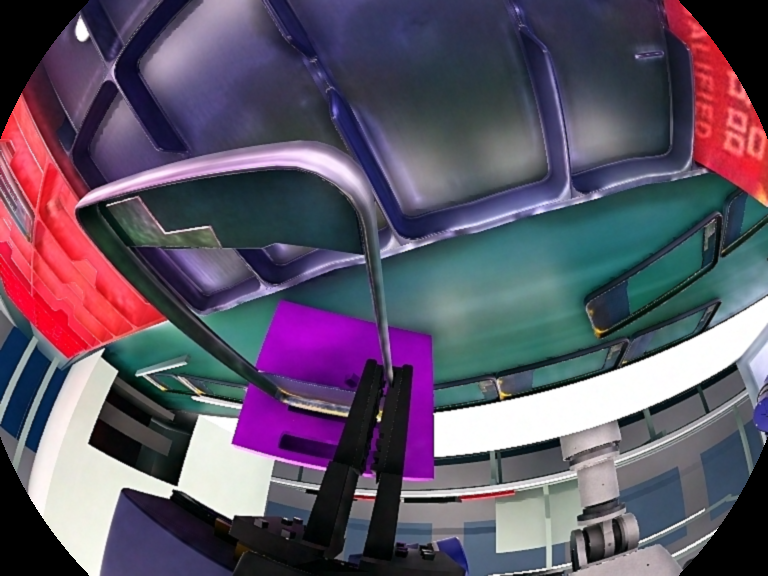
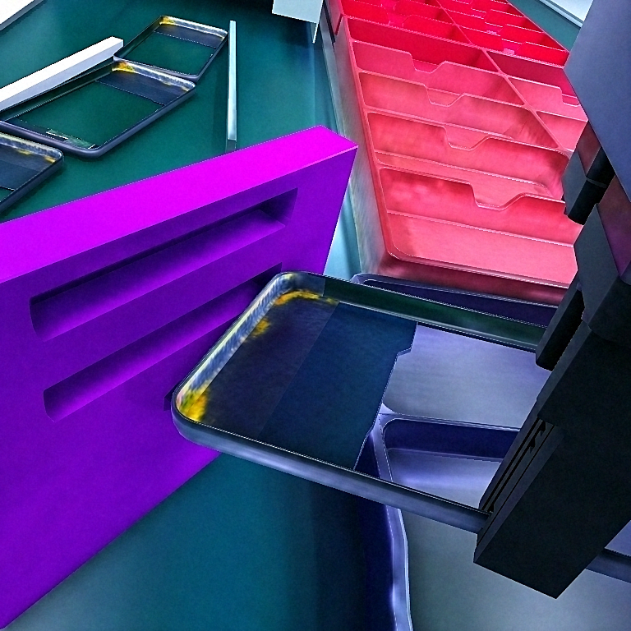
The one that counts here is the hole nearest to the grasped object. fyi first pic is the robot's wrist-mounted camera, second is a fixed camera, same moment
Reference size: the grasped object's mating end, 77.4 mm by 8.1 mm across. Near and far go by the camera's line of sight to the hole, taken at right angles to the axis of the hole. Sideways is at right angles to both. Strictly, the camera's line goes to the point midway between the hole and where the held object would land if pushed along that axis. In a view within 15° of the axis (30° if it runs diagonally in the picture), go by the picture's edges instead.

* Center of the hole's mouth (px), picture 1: [347, 414]
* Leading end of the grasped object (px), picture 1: [337, 409]
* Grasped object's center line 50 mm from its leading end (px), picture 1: [315, 389]
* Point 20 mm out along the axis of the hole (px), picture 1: [352, 405]
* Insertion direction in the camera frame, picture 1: [-0.28, 0.66, 0.69]
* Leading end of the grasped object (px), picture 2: [230, 334]
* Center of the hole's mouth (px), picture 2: [183, 331]
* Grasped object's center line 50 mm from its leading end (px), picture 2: [407, 381]
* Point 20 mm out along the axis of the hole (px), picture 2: [235, 372]
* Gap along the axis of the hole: 10 mm
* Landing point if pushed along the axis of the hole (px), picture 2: [205, 315]
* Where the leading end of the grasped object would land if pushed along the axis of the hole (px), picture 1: [335, 414]
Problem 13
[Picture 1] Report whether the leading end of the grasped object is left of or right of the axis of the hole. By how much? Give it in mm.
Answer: Left, 7 mm
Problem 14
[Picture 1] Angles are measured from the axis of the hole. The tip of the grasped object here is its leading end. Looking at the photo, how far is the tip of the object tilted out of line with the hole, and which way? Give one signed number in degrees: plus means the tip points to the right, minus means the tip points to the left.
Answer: 15°
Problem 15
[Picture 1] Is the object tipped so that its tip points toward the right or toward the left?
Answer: Its tip points toward the right.
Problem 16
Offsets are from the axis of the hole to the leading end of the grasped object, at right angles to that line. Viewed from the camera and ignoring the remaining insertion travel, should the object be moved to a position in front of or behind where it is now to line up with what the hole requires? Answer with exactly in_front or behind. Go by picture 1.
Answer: behind
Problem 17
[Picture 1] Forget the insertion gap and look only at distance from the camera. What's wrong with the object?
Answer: Too close to the camera.
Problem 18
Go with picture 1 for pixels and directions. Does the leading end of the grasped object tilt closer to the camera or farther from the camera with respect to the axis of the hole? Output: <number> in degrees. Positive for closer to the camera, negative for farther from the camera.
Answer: -15
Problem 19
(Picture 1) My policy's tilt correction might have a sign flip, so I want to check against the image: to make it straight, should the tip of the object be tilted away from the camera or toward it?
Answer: The tip should be tilted toward the camera.
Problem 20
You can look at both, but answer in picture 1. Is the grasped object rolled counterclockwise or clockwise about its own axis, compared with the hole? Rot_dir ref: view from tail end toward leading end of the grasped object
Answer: Clockwise
